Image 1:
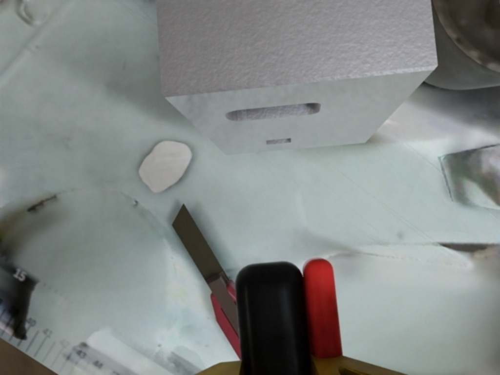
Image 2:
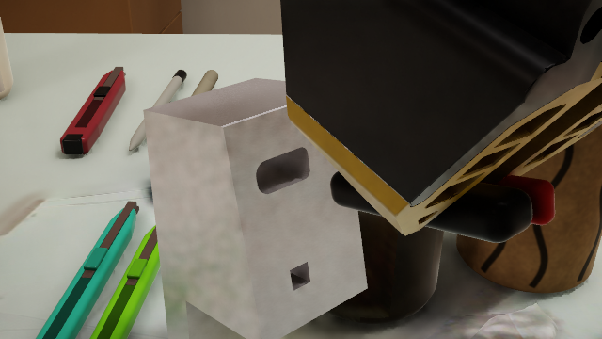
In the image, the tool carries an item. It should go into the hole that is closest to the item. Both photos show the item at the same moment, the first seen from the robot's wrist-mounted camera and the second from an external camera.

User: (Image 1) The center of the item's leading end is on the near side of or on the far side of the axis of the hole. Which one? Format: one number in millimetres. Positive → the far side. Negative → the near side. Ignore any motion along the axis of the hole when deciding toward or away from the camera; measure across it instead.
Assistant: -3.1
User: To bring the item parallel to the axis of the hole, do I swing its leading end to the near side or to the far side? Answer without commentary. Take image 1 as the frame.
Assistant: near side
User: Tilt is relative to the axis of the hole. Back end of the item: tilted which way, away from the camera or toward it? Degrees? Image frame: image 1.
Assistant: Toward the camera, 2°
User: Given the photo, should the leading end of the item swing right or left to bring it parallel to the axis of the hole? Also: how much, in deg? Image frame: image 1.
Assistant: 1° right
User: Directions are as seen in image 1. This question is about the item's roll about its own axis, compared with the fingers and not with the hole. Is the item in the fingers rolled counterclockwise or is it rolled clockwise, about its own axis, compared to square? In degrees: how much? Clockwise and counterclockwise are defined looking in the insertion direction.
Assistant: 2° counterclockwise
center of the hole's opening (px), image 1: (272, 112)
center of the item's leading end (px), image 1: (283, 260)
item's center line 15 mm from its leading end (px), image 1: (290, 336)
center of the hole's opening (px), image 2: (283, 171)
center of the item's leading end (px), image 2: (352, 179)
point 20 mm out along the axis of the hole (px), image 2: (325, 182)
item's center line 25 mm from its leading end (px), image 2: (423, 192)
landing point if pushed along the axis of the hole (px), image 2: (281, 161)
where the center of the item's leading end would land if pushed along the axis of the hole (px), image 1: (271, 109)
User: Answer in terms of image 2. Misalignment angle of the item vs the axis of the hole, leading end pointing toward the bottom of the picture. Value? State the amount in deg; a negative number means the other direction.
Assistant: 3
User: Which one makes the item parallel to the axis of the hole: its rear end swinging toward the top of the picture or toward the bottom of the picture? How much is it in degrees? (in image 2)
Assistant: 3° down
